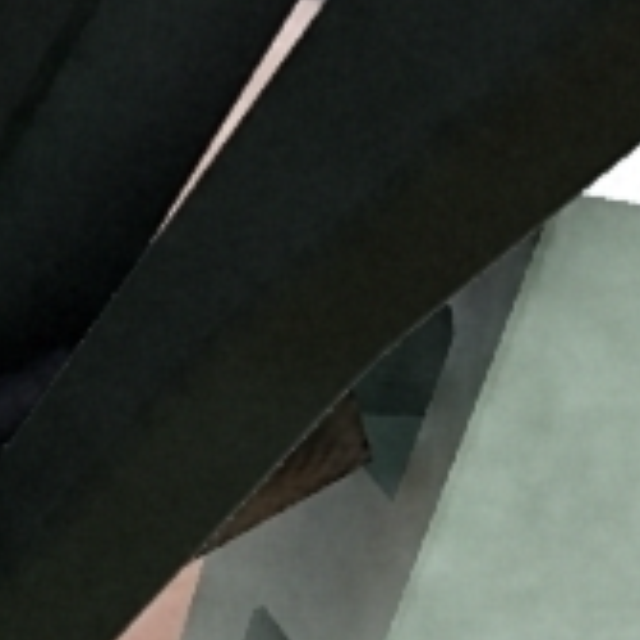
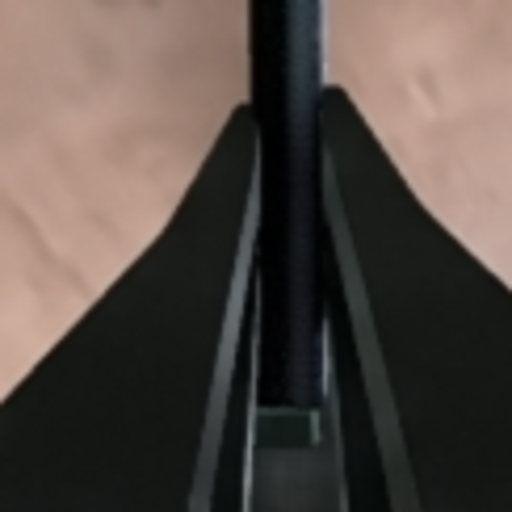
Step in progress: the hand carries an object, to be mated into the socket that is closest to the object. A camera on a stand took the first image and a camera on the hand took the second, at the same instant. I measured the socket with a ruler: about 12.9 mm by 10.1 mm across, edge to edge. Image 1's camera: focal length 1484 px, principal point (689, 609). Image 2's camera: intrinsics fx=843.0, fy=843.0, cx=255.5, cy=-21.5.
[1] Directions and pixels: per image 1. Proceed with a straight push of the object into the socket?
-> Not yet. Tilt the object's rear end 30° up in the image and 19° towards the camera, pivoting on its leading end. Twist it 9° counterclockwise, as seen from its rear end. Move the object 1 mm down in the image and 1 mm towards the camera. Then push it straight in.
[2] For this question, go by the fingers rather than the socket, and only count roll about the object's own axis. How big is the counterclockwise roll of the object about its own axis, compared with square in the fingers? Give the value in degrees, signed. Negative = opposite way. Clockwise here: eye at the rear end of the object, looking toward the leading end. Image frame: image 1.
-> -7
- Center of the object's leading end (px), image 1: (317, 351)
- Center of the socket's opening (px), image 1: (384, 368)
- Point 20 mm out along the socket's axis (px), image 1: (55, 351)
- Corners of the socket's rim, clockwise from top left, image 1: (376, 231), (461, 316), (393, 503), (317, 413)
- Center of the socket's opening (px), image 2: (280, 399)
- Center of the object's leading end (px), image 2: (291, 385)
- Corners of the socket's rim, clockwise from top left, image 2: (243, 354), (314, 353), (320, 448), (243, 449)
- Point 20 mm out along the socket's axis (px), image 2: (279, 316)
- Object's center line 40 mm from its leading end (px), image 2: (288, 86)
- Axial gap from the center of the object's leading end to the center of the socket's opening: 4 mm
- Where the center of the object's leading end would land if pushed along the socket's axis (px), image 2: (291, 399)
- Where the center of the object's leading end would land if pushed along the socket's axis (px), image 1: (373, 354)
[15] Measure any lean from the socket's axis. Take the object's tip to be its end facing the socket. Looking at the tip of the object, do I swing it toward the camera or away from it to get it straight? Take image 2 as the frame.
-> Away
